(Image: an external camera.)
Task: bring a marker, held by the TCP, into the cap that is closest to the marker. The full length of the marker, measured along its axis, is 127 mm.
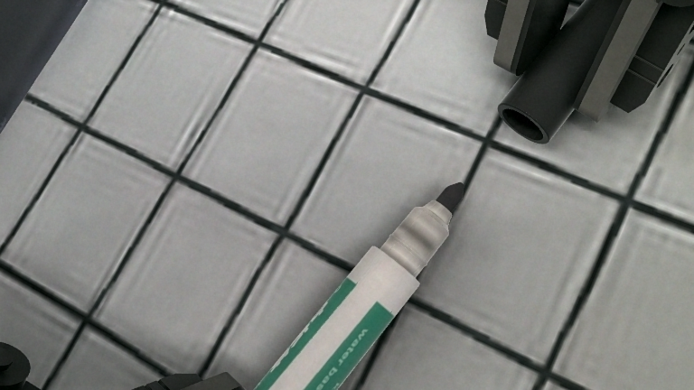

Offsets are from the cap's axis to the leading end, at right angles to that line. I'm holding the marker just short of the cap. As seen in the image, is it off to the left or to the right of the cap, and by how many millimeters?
To the left, 2.8 mm
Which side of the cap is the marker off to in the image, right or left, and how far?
Left, 2.8 mm
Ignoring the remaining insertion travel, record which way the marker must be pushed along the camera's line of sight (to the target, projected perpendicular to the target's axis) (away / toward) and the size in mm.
Away, 1.6 mm
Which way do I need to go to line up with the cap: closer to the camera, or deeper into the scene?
Deeper into the scene.
